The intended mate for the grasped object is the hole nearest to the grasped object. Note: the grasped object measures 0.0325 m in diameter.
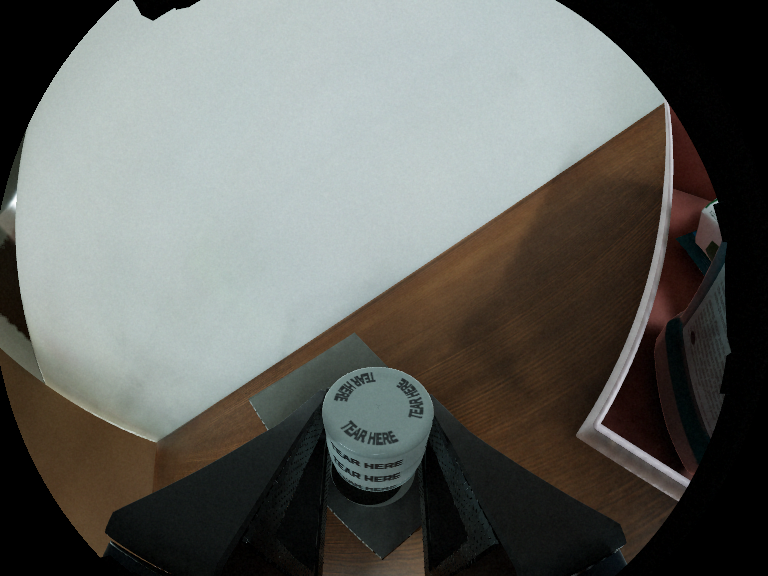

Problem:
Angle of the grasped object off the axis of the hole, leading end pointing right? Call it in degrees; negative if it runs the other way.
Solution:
6
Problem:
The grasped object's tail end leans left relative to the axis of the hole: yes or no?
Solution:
Yes
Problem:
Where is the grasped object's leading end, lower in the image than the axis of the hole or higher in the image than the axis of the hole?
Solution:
Higher
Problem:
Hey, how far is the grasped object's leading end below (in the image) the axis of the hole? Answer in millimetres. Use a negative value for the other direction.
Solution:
-4.4
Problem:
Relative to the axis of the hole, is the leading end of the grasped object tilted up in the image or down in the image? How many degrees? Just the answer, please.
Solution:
Down, 15°
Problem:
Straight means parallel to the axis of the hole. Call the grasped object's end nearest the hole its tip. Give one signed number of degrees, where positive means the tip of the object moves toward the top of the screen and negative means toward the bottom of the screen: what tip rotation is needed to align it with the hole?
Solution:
15
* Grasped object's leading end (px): (376, 452)
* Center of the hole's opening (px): (373, 466)
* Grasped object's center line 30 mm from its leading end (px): (378, 410)
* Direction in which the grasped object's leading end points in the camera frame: [-0.04, 0.86, 0.51]
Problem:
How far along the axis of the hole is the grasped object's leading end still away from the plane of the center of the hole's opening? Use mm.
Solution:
Unclear when looking along the axis: probably 3 to 15 mm. A look from the side would settle it.
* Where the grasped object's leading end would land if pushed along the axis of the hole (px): (373, 456)
